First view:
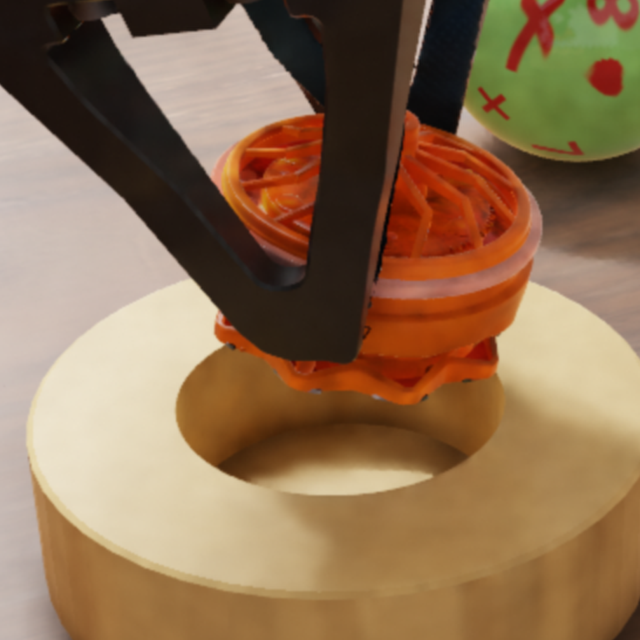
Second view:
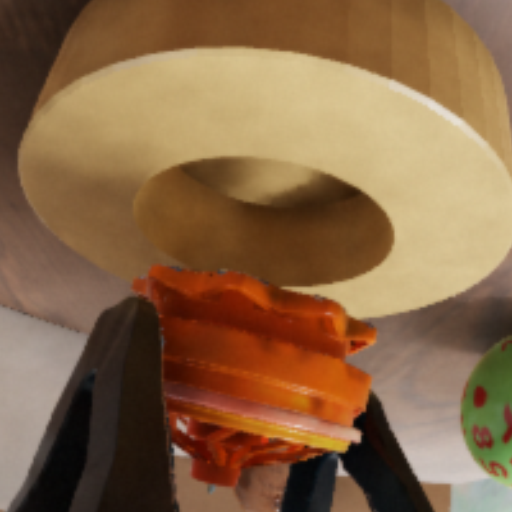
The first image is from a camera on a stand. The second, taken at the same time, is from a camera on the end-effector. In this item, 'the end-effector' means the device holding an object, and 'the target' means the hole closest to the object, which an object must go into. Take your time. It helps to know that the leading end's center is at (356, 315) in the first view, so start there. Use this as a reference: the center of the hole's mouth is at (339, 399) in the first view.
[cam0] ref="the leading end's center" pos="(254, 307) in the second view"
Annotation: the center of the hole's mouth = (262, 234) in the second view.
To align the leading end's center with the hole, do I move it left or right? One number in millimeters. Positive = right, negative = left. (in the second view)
-0.6
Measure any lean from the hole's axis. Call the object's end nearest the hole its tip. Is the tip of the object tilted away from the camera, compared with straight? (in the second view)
No
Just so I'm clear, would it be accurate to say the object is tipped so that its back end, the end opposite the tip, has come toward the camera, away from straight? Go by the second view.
No
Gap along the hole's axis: 14.7 mm
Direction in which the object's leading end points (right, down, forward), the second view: [0.22, -0.94, 0.25]
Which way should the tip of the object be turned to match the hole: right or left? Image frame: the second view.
Left
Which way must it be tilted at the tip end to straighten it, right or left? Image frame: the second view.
left
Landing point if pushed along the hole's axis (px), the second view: (263, 242)
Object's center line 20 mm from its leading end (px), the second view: (231, 404)
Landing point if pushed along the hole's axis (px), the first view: (359, 392)
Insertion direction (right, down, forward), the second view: [0.12, -0.92, 0.39]
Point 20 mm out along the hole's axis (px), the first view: (334, 293)
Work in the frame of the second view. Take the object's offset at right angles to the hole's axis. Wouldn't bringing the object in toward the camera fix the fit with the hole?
Yes
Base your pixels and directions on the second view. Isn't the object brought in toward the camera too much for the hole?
No
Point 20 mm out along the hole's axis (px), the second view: (249, 326)
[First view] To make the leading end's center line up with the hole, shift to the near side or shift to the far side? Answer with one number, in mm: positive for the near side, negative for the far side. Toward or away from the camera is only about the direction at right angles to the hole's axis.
1.8
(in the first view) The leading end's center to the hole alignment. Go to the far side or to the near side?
Near side
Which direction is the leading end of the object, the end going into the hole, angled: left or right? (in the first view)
left
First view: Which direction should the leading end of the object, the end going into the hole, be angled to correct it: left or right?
right
